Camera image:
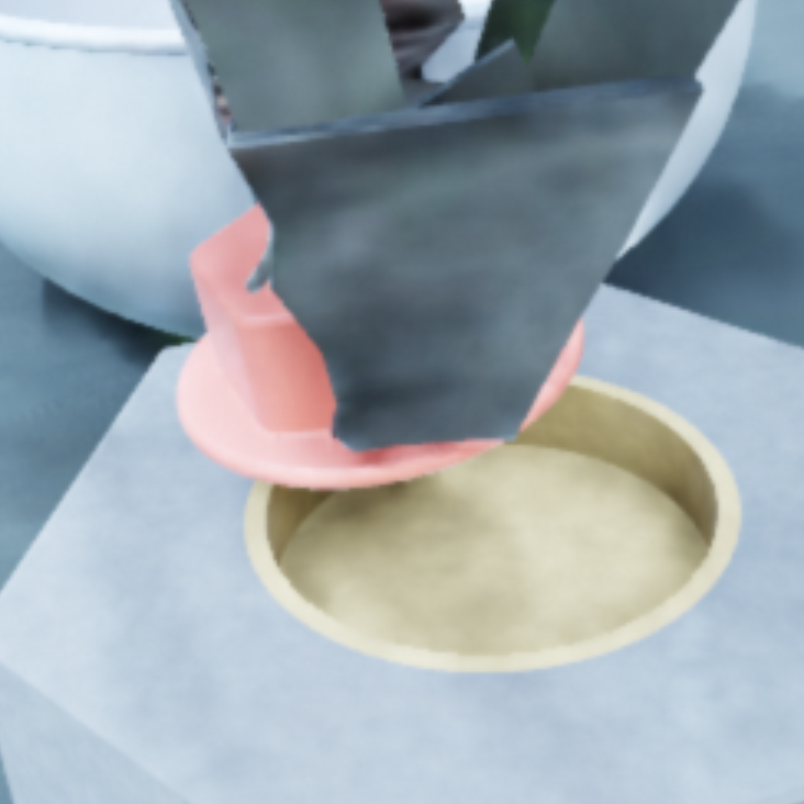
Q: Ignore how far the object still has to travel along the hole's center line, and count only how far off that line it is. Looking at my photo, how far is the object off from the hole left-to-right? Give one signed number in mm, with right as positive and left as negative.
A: -8.4 mm

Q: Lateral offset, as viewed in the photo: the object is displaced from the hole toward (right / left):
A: Left

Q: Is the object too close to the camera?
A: No.

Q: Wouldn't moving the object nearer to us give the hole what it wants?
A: Yes

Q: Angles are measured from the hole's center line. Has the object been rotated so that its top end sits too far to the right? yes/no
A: no

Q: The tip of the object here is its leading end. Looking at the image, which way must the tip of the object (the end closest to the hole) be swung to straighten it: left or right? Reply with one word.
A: left
